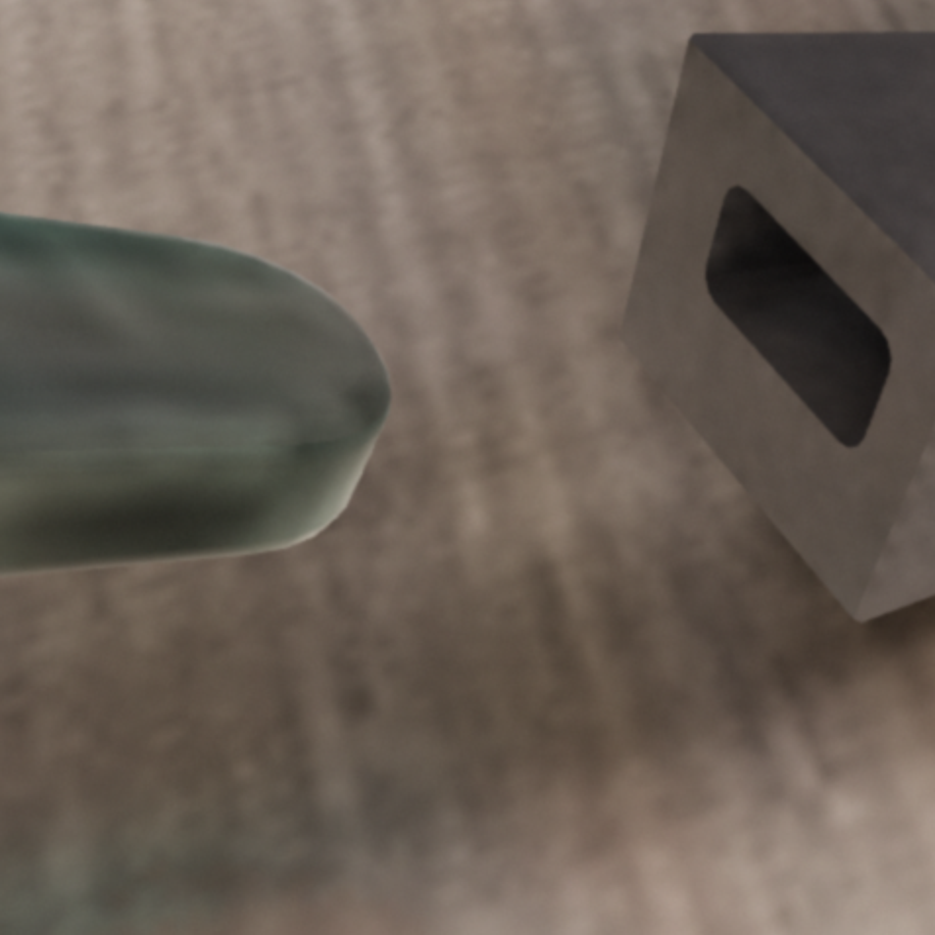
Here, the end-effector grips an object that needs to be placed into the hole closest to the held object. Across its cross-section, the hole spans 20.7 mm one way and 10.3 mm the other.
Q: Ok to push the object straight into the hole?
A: No. Swing the object's rear end 11° toward the bottom of the picture and 11° to the far side, pivoting on its leading end. Then guide it straight in.

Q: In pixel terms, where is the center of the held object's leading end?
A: [354, 393]

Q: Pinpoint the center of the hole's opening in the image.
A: [792, 315]

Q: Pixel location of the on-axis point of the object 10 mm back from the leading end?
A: [166, 388]

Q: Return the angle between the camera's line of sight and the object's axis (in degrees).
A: 60

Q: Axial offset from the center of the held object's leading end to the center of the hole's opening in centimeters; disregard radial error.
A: 3.07 cm

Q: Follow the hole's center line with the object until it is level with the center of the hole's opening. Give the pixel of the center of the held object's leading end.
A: [791, 316]

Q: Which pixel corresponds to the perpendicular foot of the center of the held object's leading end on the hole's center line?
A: [355, 392]

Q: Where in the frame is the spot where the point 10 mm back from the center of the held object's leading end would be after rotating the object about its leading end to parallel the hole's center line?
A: [158, 428]
